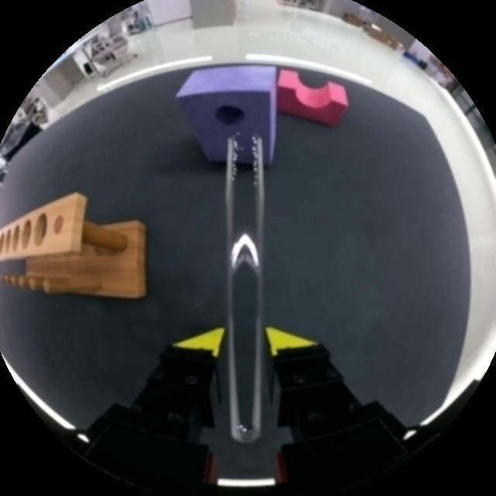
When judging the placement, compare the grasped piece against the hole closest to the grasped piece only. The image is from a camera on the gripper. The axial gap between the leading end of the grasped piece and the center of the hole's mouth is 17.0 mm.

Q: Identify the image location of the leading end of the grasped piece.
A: (245, 140)
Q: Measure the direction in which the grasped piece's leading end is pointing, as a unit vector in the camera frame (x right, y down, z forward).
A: [0.00, -0.99, 0.13]
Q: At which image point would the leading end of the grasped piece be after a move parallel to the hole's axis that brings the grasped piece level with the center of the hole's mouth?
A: (249, 123)
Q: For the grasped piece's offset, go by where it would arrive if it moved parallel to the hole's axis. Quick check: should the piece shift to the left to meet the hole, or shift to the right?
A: It should shift to the left.
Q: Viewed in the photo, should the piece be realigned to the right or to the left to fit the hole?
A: Left
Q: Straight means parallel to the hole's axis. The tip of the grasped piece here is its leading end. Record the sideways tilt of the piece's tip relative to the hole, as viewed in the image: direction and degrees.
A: Left, 9.8°
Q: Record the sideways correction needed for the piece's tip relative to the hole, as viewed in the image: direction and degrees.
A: Right, 9.8°
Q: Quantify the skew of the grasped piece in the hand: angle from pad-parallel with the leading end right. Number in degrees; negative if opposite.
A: 0.6
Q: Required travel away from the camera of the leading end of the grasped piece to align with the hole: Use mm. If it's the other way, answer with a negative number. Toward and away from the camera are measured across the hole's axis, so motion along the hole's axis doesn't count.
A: -3
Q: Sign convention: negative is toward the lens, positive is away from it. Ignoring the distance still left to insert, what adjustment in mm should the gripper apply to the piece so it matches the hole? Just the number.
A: -3
